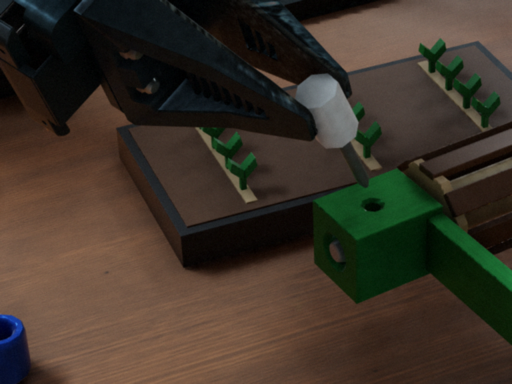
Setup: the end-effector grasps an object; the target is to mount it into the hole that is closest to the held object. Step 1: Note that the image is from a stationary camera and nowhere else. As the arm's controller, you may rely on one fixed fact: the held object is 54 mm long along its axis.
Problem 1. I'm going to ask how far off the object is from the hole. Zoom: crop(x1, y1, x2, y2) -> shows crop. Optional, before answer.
crop(310, 70, 460, 220)
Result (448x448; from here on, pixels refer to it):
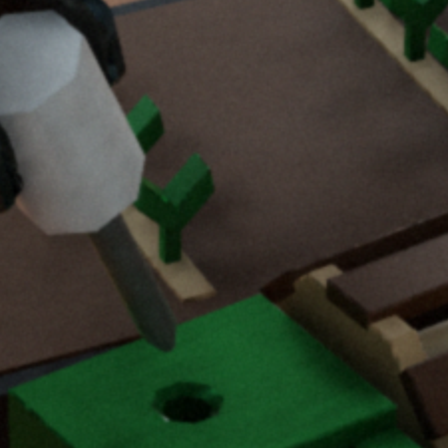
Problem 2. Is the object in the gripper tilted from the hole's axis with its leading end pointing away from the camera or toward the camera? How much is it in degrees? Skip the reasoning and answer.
19° away
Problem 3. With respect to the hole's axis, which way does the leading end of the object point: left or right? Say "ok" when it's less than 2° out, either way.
Right
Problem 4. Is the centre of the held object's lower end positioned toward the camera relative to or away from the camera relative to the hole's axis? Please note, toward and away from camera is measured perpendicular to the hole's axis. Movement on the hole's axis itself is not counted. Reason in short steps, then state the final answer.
Leading end at (168, 347), hole at (187, 402)
Gap along the axis ≈ 6.6 mm
Pushed straight in, it lands at (168, 393)
Its miss has a component of 9.1 px away from the camera
Scale that way ≈ 5.01 px/mm
Offset = 9.1 / 5.01 = 1.8 mm
Answer: Away
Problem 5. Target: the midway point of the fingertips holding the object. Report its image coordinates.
(46, 98)
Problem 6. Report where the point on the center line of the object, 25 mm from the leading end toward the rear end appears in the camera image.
(101, 220)
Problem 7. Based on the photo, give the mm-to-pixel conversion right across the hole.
8.6
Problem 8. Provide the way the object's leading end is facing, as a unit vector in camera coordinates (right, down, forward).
[0.35, 0.56, 0.75]
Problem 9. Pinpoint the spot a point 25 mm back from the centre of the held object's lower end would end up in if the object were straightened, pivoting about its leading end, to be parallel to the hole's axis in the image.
(168, 165)
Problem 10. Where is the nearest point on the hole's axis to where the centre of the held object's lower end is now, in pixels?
(187, 356)
